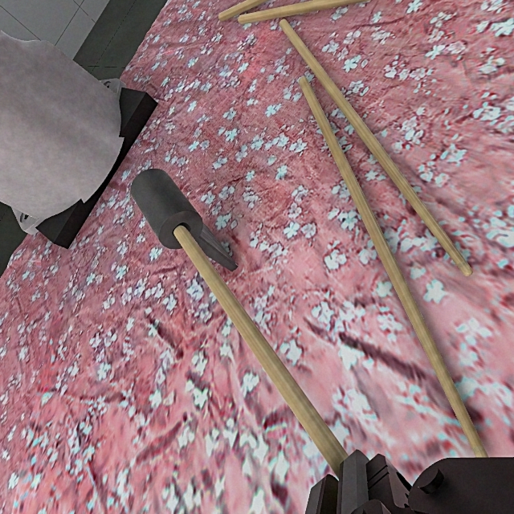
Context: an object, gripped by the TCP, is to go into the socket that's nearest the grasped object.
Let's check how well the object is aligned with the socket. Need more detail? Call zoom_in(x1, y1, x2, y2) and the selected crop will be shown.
zoom_in(130, 170, 230, 270)
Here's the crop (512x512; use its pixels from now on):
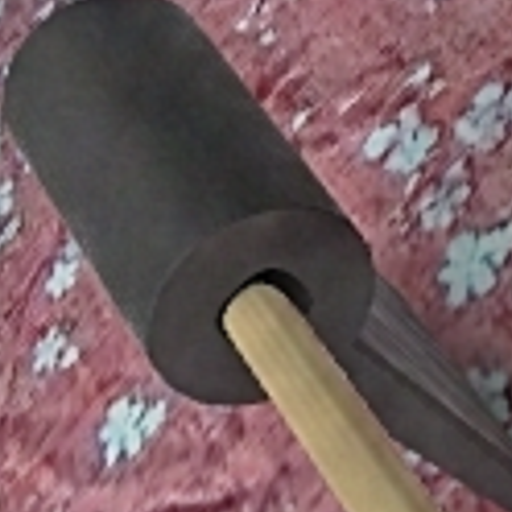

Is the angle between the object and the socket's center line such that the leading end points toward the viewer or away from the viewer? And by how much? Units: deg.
1 deg away

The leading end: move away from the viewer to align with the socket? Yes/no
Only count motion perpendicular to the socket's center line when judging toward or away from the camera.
yes

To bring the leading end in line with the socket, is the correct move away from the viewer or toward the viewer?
away

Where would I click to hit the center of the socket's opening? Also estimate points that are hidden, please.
(265, 311)

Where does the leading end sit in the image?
(250, 303)

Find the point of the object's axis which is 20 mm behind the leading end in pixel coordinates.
(331, 420)

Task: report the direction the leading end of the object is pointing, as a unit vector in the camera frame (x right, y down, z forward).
[-0.51, -0.61, 0.60]

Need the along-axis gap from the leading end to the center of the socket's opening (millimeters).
9

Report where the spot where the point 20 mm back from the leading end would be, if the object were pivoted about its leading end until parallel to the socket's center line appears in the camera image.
(331, 421)

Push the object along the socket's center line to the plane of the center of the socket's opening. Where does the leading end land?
(218, 257)
